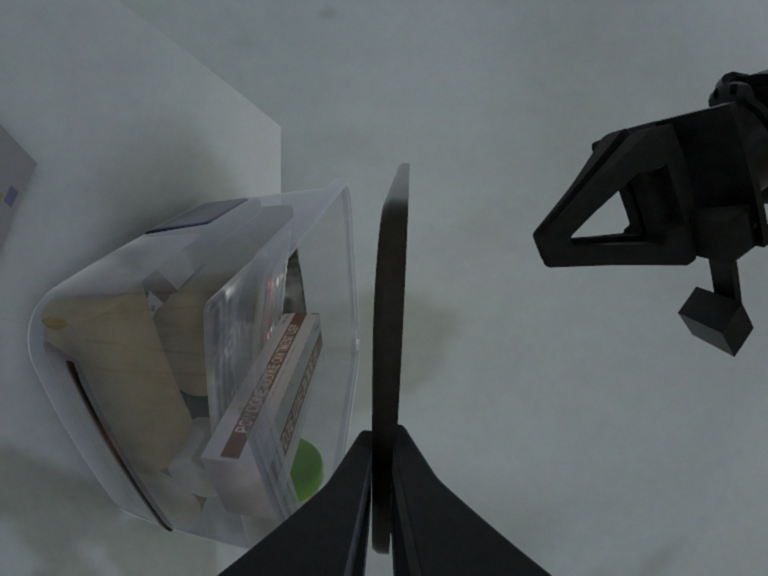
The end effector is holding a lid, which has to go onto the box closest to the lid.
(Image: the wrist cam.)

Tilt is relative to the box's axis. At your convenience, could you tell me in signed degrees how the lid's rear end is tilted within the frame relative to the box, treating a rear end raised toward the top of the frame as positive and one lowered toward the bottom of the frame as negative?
-4°
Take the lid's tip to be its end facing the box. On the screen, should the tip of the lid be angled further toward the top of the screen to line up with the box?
No
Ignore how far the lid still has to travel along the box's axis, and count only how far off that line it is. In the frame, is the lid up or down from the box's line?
It's up from the line in the frame.
